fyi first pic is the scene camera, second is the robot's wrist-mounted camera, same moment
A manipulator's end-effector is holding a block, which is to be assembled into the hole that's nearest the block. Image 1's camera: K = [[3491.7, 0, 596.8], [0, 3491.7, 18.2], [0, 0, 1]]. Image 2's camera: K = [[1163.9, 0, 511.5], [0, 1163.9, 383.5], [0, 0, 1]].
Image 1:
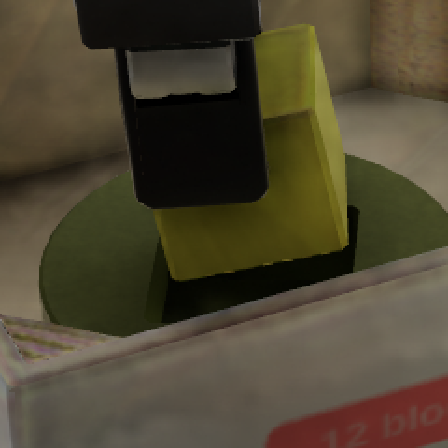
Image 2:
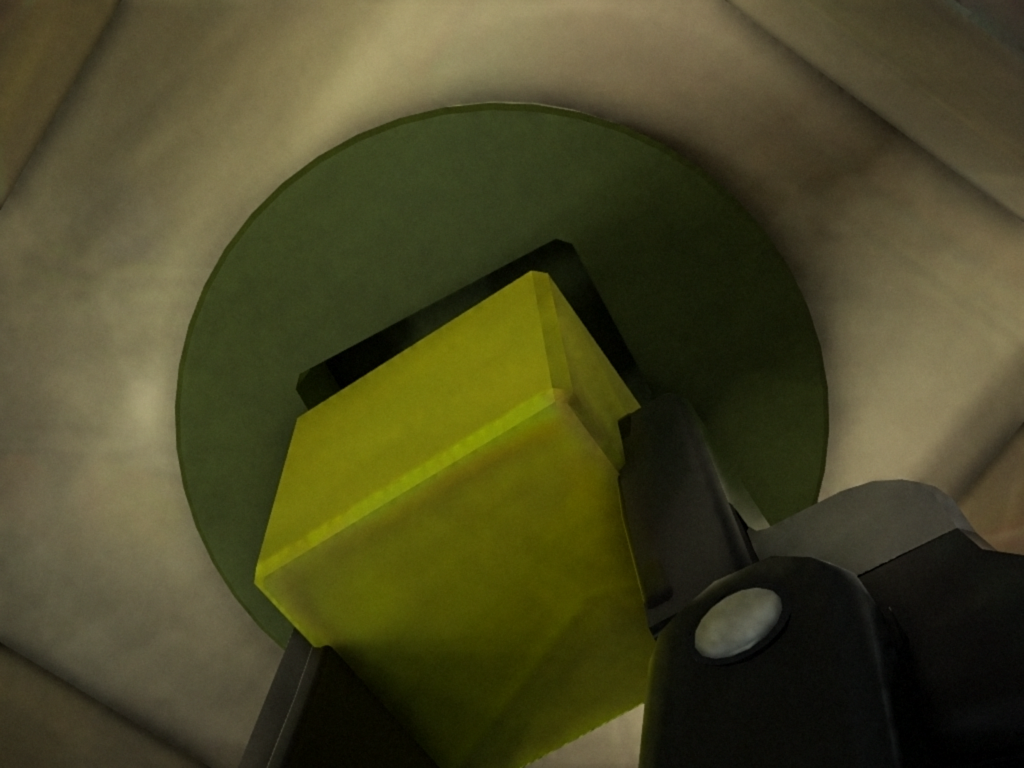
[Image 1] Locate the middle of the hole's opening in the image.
x=253, y=262
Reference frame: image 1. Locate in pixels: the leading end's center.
x=261, y=219
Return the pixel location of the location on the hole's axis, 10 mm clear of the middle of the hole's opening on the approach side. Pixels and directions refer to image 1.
x=252, y=215
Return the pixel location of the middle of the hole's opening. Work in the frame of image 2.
x=501, y=440
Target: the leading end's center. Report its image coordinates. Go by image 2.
x=496, y=452
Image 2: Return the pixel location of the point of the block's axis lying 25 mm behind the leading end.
x=506, y=595
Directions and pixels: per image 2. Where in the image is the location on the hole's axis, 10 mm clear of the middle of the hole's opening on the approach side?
x=499, y=468
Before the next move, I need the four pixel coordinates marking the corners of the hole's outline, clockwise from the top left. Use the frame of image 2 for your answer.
x=289, y=379, x=568, y=231, x=708, y=499, x=440, y=631
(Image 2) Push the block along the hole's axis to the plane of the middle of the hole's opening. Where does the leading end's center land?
x=498, y=426
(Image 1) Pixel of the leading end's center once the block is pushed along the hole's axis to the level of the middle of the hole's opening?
x=262, y=264
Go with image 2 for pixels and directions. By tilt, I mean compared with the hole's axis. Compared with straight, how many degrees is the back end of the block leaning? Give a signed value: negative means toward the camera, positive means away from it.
+11°
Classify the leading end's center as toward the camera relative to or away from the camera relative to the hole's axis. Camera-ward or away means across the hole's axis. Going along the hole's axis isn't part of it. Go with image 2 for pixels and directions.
Toward
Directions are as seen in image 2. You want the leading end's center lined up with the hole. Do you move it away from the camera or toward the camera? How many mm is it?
Away, 1.6 mm
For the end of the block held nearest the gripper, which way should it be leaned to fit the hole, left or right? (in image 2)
left
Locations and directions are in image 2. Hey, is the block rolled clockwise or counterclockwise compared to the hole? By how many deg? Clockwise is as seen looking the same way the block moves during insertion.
Counterclockwise, 5°
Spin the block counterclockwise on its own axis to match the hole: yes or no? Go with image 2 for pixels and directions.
No
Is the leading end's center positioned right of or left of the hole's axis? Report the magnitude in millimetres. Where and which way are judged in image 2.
Left, 0.4 mm
